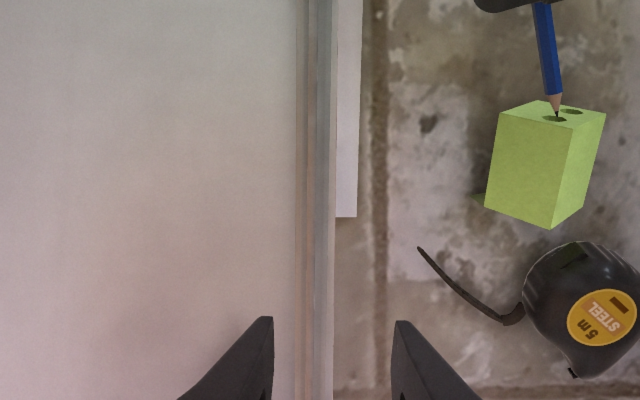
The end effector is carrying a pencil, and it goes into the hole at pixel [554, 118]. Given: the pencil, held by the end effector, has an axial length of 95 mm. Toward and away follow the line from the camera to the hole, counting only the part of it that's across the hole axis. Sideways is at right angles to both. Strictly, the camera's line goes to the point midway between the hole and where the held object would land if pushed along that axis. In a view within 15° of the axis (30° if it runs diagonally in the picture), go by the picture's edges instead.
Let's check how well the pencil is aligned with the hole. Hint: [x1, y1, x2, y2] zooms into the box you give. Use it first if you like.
[510, 50, 610, 150]
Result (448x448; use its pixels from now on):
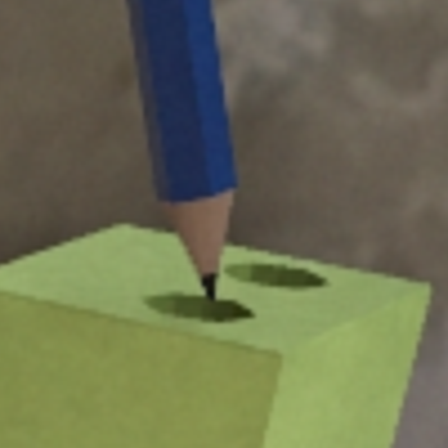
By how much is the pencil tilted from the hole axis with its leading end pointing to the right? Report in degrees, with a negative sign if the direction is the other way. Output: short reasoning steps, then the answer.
Leading end at [212, 301]
20 mm back along its center line: [183, 103]
If it were straight, that would be at [256, 98]
The difference has a component of 70.9 px to the left
At about 11.22 px/mm, that's 70.9 / 11.22 = 6.3 mm
Its tail end leans asin(6.3 / 20) = 18° that way, so its leading end points to the right
So: 18
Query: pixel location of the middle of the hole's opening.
[198, 307]
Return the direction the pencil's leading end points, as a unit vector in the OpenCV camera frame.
[0.27, 0.92, 0.29]
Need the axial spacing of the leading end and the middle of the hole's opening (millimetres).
2.6 mm
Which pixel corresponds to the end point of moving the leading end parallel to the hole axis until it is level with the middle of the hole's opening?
[206, 326]
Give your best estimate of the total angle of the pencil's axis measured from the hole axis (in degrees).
18°
